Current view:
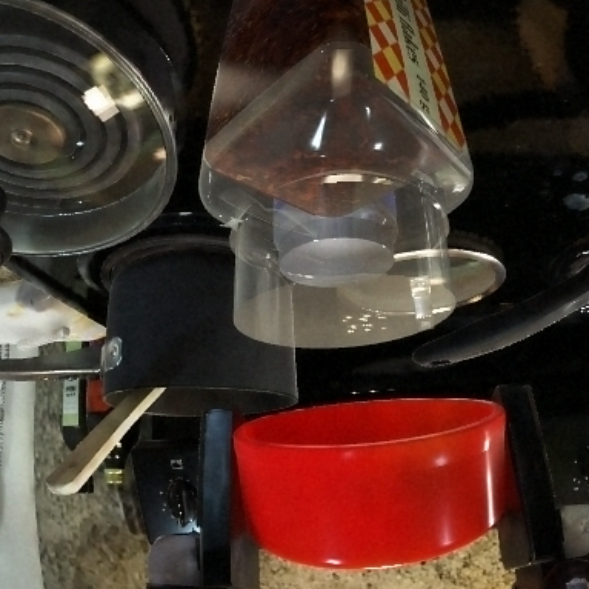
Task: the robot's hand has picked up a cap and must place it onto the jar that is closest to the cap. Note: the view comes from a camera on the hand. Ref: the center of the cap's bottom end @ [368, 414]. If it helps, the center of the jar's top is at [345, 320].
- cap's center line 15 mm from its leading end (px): [373, 482]
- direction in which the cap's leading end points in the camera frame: [-0.07, -1.00, 0.01]
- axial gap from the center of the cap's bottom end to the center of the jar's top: 22.0 mm
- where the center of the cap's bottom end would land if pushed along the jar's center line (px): [359, 314]
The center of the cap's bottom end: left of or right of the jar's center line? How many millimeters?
3.3 mm right
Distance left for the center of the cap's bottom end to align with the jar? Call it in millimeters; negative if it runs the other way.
+3.3
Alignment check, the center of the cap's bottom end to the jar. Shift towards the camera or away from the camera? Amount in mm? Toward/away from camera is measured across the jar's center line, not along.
3.6 mm away
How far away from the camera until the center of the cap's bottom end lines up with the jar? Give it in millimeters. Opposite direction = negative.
+3.6
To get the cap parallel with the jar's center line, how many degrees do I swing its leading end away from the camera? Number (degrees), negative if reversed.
+15
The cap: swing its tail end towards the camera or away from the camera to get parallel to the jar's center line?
towards
